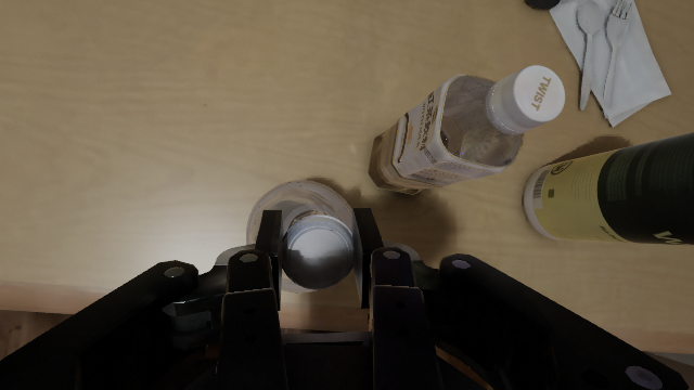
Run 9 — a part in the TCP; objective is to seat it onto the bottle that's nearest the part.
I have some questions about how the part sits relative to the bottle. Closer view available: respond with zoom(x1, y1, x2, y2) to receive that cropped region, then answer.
zoom(230, 180, 380, 330)
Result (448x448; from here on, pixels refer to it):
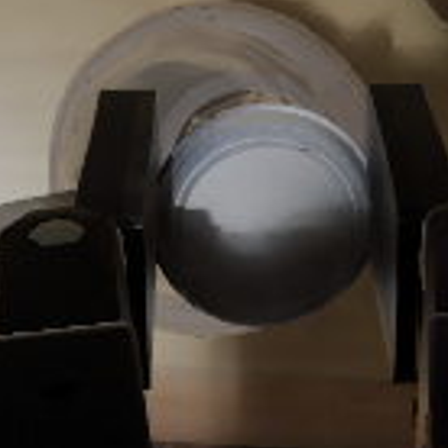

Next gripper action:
Tilt the part's tail end 6.0° right and 5.3° up in the image, pivoting on its leading end. Move the part 2 mm right and 5 mm up in the image. Then slide it straight on.
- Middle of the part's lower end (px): (265, 210)
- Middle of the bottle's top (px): (253, 170)
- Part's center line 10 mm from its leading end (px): (268, 222)
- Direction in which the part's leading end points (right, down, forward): [-0.10, 0.00, 0.99]

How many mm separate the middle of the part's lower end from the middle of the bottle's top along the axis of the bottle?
Hard to tell from nearly end-on: about 25 to 45 mm. A side view would settle it.
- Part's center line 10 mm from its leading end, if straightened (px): (276, 214)
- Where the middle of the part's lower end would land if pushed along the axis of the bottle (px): (237, 200)
